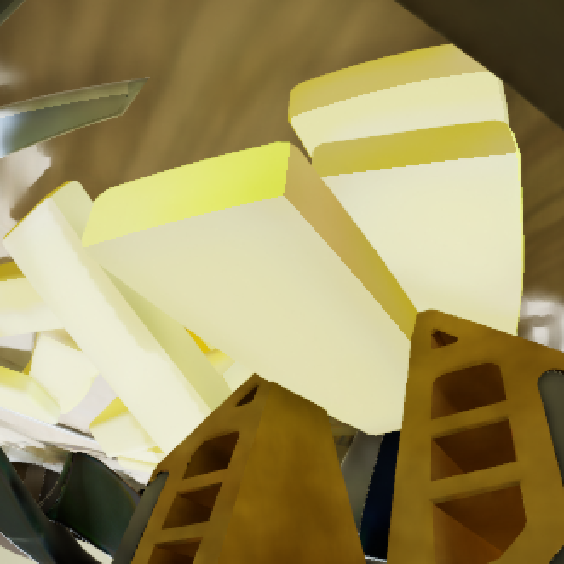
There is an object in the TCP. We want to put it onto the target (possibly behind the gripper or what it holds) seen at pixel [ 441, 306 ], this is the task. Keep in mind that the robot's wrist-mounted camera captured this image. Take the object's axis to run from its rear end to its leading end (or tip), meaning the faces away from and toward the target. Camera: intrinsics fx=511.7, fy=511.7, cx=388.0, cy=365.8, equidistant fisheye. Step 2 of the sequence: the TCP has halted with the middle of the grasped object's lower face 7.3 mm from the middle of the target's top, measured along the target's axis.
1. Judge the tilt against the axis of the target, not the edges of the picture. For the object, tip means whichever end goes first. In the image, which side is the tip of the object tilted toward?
Left
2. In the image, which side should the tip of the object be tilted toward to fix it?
Right
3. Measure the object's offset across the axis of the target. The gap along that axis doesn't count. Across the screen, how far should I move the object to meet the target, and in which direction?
20 mm to the right
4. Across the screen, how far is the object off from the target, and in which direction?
20 mm to the left
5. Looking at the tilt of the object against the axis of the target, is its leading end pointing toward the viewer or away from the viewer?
Toward
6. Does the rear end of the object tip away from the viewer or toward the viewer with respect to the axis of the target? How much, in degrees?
2 degrees away
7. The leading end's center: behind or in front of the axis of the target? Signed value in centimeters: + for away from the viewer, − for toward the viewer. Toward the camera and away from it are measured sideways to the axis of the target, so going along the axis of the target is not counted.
-0.6
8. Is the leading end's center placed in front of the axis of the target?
Yes
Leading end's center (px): (337, 316)
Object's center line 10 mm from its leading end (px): (342, 364)
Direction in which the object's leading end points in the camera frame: [-0.13, -0.91, 0.40]
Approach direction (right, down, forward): [0.04, -0.90, 0.43]
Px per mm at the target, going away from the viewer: 2.6
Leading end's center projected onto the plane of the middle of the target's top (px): (340, 284)
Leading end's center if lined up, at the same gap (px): (441, 337)
